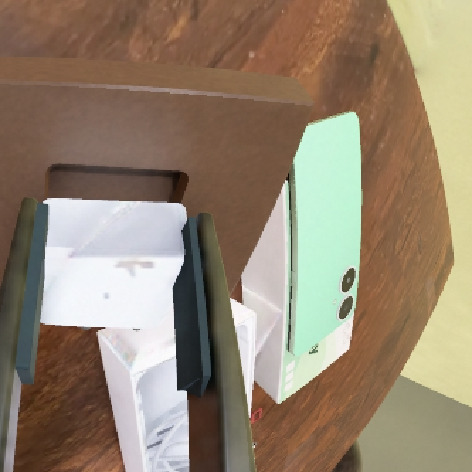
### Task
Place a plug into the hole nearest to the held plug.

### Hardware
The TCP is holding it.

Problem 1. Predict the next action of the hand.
It's lined up and straight, so guide it straight in.
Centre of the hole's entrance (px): [109, 217]
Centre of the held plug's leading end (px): [107, 242]
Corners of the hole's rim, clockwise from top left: [37, 162], [189, 171], [166, 259], [44, 252]
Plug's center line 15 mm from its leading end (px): [105, 279]
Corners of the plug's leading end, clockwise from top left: [34, 194], [184, 199], [164, 278], [45, 274]
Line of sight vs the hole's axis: 46°
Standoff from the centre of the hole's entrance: 11 mm
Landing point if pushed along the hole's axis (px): [108, 217]
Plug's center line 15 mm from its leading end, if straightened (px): [105, 278]
